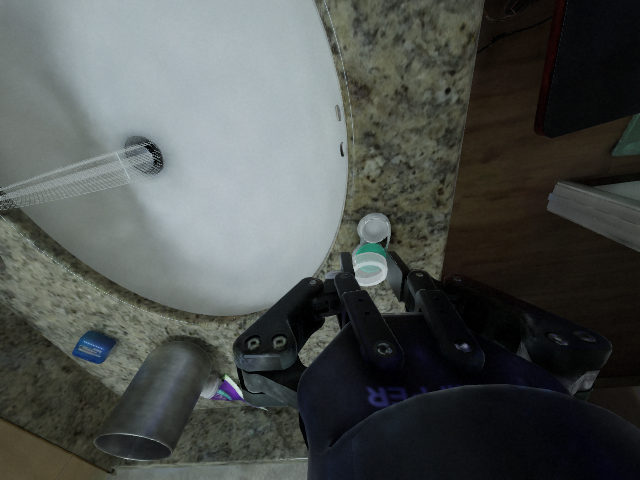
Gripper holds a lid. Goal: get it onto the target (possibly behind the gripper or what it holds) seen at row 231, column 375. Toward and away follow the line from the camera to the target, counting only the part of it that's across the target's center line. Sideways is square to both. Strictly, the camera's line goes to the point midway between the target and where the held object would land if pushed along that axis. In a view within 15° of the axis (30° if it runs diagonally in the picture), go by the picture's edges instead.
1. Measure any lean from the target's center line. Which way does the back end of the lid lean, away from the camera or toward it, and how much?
Away from the camera, 10 degrees.
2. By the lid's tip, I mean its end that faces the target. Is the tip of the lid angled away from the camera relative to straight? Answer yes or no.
no
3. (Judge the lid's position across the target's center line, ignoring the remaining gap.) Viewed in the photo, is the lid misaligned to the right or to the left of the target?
Left
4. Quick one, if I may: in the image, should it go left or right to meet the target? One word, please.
right
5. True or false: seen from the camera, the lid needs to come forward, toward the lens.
True
